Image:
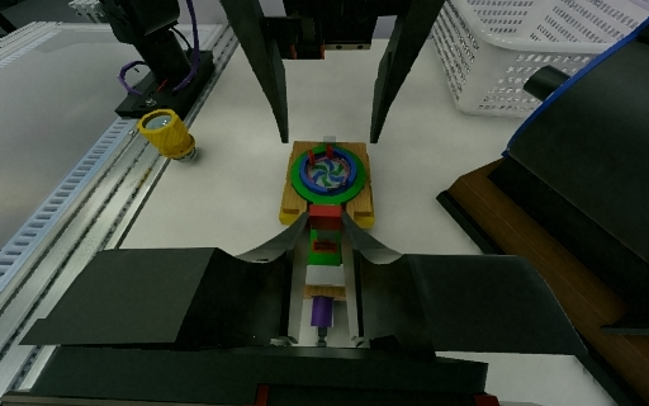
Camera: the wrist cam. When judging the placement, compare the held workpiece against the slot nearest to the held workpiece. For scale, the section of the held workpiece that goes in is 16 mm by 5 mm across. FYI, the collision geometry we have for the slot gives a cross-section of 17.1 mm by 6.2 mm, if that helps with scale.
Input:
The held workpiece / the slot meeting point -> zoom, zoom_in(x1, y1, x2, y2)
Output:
zoom_in(240, 170, 370, 300)
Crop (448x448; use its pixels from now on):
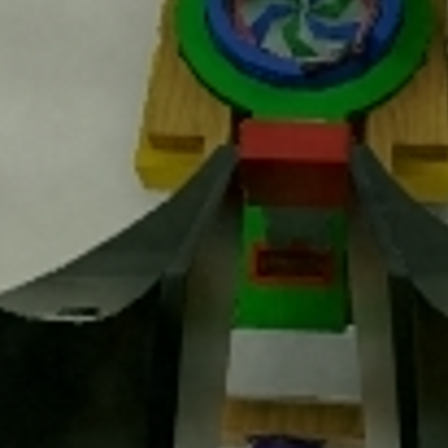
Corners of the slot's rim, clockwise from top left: (260, 250), (326, 253), (325, 277), (258, 274)
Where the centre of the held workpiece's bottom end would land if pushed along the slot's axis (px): (299, 255)
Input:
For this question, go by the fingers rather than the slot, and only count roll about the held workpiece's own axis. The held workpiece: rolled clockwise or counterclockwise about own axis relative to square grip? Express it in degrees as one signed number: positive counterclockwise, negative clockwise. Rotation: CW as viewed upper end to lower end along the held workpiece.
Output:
-1
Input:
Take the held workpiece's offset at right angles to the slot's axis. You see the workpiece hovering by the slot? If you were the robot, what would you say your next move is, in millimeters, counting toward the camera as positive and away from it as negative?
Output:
+2.3 mm
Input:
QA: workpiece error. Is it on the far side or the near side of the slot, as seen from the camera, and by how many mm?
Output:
Far side, 2.3 mm
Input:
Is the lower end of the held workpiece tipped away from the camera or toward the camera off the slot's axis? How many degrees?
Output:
Toward, 3°
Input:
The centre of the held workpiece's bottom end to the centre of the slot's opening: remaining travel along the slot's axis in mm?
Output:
Unclear from this far: roughly 1 to 21 mm. A closer look would settle it.
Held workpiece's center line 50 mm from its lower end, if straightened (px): (300, 156)
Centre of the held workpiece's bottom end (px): (299, 247)
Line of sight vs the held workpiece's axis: 23°
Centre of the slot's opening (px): (292, 263)
